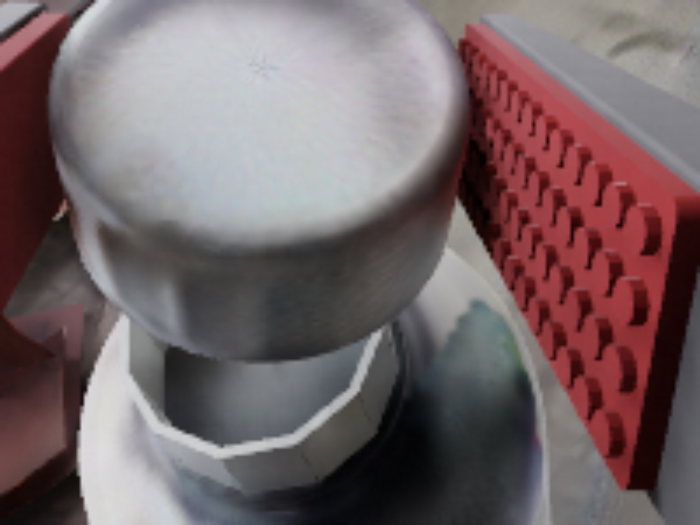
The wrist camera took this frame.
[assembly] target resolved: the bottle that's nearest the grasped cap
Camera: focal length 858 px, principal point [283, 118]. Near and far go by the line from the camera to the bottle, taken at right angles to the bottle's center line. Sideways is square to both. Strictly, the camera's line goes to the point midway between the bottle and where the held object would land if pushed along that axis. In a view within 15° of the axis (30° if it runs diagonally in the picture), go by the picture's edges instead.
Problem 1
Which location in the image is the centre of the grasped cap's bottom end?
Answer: [262, 189]

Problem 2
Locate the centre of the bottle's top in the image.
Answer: [247, 317]

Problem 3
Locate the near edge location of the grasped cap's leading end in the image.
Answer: [341, 351]

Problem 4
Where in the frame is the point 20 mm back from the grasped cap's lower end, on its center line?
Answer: [265, 83]

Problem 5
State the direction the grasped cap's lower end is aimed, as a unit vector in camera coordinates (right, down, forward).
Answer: [-0.03, 0.65, 0.76]

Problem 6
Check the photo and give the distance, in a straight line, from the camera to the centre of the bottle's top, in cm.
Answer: 13.5 cm

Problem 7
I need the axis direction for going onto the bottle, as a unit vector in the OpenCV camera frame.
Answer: [0.23, 0.64, 0.74]

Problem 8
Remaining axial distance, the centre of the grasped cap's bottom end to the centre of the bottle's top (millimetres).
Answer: 28.1 mm

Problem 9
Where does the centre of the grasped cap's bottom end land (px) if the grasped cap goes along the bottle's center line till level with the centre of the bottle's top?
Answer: [306, 294]

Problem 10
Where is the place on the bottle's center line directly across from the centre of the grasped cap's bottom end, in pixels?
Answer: [191, 216]

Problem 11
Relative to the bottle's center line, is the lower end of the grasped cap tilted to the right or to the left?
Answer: left

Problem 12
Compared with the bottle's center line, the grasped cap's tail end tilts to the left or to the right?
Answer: right
